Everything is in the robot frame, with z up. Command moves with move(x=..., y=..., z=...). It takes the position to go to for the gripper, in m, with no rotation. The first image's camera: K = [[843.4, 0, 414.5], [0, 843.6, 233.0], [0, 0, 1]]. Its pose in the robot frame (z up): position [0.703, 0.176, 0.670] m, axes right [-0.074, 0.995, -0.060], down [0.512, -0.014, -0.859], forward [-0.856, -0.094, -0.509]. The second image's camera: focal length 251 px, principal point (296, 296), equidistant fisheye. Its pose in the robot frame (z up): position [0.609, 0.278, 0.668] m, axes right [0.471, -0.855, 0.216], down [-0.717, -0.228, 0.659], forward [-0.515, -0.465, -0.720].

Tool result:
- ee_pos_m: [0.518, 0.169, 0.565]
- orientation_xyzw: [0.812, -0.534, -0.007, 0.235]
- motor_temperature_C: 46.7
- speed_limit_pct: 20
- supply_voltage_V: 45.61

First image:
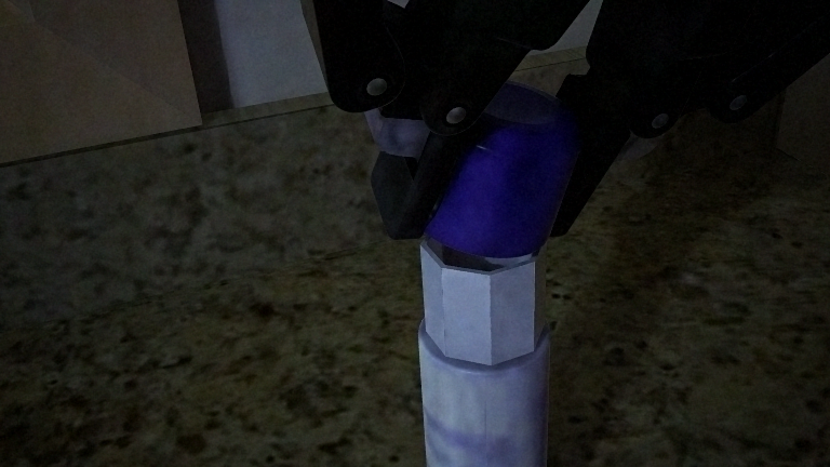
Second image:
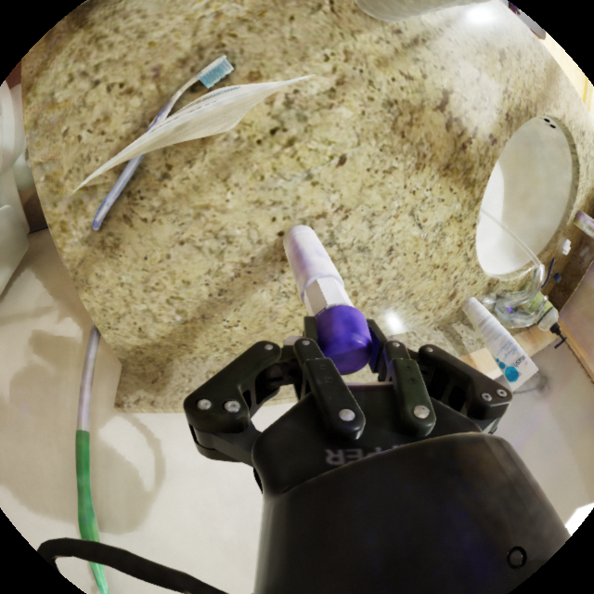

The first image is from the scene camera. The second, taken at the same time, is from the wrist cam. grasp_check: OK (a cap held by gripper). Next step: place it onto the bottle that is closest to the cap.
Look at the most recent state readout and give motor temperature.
46.7 C
